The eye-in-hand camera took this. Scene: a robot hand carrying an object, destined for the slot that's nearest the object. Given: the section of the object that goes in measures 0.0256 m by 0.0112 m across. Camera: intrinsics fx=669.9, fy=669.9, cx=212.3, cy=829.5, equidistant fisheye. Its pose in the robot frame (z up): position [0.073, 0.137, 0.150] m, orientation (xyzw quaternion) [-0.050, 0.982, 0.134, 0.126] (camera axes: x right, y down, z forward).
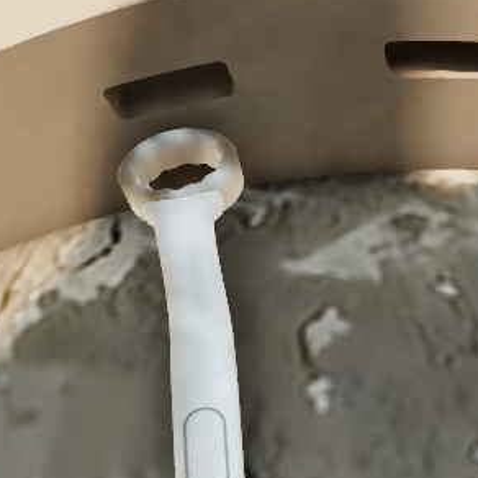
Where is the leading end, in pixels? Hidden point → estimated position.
[179, 142]
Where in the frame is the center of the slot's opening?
[170, 90]
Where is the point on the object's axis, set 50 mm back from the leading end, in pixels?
[187, 296]
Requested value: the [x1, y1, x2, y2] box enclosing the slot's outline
[100, 60, 238, 121]
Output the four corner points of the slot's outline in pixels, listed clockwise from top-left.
[100, 90], [224, 60], [238, 94], [121, 121]
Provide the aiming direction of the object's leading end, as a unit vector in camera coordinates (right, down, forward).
[-0.05, -0.98, -0.17]
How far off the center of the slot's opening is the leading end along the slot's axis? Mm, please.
5 mm
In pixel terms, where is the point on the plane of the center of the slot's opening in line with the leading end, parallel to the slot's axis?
[178, 129]
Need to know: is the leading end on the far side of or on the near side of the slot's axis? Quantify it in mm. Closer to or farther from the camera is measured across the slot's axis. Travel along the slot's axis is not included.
Far side, 14 mm
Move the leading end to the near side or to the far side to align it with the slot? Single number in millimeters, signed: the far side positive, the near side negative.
-14
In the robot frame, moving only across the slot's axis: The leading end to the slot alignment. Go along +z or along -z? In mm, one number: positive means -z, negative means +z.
-14
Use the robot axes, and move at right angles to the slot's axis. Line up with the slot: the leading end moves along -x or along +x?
-x
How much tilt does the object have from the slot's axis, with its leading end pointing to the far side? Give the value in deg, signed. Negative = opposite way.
4
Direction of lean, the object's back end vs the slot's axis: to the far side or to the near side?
Near side
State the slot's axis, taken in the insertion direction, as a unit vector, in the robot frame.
[0.13, -0.99, 0.00]
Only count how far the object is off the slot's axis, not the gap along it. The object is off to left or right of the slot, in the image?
Right
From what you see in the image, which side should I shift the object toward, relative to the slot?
The left
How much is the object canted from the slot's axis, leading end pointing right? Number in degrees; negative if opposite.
1
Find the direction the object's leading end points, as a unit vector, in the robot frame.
[0.14, -0.99, -0.07]
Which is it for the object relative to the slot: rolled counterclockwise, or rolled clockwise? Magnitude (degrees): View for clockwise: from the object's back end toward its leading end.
Clockwise, 5°
